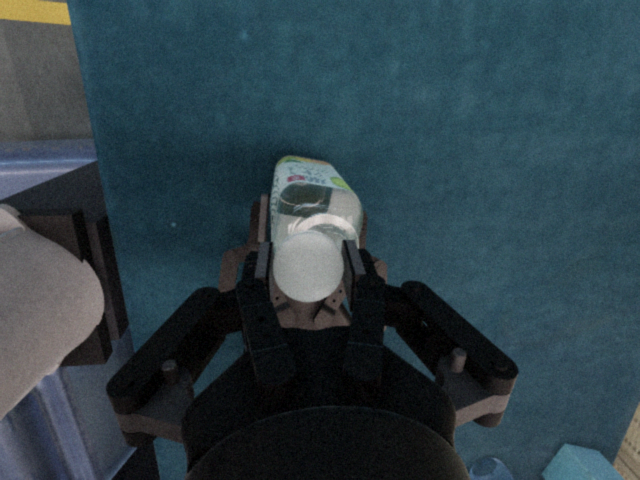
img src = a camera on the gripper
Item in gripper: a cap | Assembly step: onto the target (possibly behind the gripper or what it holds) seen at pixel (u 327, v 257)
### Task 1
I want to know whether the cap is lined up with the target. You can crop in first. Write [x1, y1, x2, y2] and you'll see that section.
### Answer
[240, 190, 390, 340]
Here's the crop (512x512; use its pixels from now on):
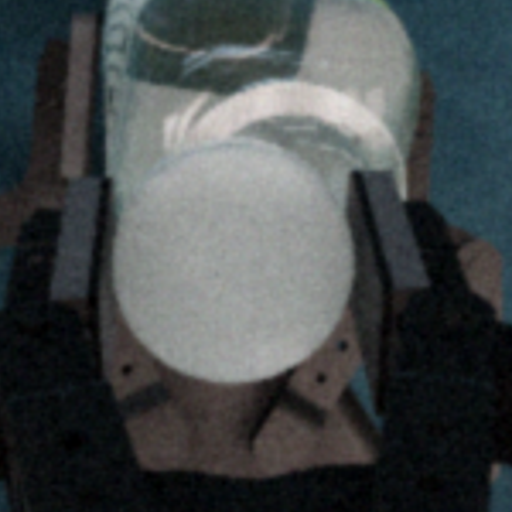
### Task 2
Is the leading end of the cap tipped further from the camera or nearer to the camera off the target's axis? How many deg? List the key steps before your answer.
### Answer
Leading end at (231, 252)
10 mm back along its center line: (233, 264)
If it were straight, that would be at (237, 279)
The difference has a component of 14.5 px nearer to the camera
At about 5.64 px/mm, that's 14.5 / 5.64 = 2.6 mm
Its rear end leans asin(2.6 / 10) = 15° that way, so its leading end points further from the camera
=> Further, 15°
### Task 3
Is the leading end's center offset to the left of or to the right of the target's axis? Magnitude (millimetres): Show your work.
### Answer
Leading end at (231, 252), target at (297, 229)
Gap along the axis ≈ 5.7 mm
Pushed straight on, it lands at (228, 238)
Its miss has a component of 68.8 px to the left
Scale that way ≈ 5.86 px/mm
Offset = 68.8 / 5.86 = 11.7 mm
=> Left, 11.7 mm
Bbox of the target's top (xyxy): [203, 141, 389, 312]
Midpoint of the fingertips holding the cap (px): (232, 241)
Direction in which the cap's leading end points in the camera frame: [-0.07, -0.12, 0.99]
